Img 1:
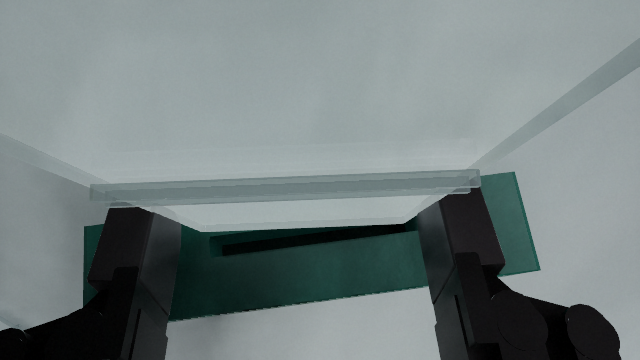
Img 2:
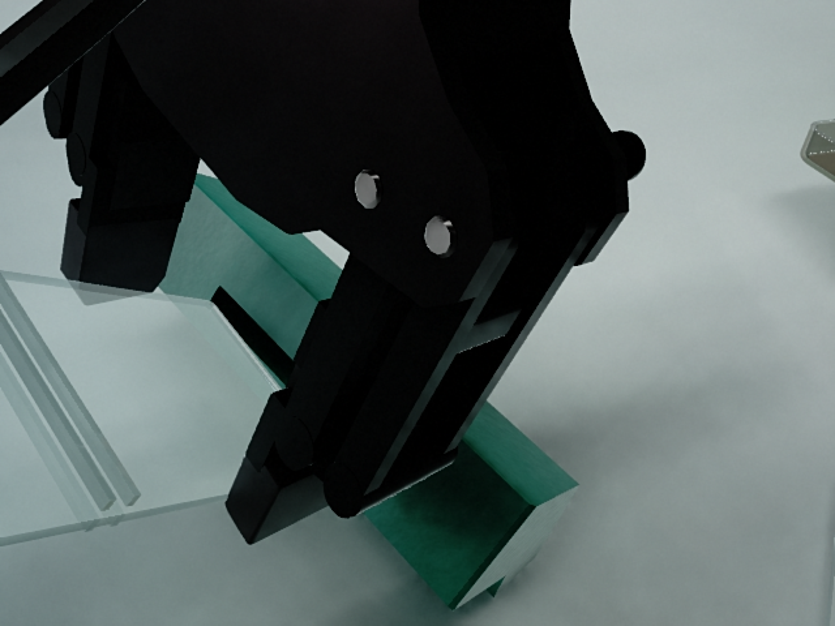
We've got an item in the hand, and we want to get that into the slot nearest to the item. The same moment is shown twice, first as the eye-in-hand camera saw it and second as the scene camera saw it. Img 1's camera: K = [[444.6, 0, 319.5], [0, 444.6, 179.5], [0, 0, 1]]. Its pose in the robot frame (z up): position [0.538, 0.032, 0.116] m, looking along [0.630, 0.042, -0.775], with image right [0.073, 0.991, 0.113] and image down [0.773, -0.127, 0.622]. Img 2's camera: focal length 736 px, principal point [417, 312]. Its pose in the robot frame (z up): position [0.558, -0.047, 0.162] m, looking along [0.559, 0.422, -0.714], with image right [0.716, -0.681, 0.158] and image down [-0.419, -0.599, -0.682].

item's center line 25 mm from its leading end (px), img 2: [187, 383]
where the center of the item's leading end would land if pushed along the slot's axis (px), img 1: [303, 227]
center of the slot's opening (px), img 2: [284, 368]
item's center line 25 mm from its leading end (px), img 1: [297, 209]
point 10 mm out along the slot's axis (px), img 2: [252, 369]

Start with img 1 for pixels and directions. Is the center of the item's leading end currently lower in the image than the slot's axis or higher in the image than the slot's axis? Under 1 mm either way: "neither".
higher

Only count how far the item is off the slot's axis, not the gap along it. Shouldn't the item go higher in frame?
No
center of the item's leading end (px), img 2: [273, 383]
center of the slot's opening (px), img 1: [314, 233]

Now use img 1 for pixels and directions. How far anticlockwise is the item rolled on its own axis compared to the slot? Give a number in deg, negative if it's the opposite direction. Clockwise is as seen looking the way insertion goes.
-5.2

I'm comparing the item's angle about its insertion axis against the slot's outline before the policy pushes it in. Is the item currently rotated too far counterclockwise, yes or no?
No.
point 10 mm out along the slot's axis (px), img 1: [314, 226]
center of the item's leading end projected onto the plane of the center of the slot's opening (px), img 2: [287, 382]
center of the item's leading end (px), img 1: [302, 224]

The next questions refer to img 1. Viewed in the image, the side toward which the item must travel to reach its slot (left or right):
Right

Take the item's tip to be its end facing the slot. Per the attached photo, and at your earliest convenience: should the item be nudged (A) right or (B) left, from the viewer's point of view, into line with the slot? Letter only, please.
A

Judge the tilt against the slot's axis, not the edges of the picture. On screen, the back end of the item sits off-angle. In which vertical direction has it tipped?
Down

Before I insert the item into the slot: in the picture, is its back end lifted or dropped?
Dropped

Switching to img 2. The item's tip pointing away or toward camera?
away

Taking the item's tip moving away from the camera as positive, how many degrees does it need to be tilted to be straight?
-2.9°
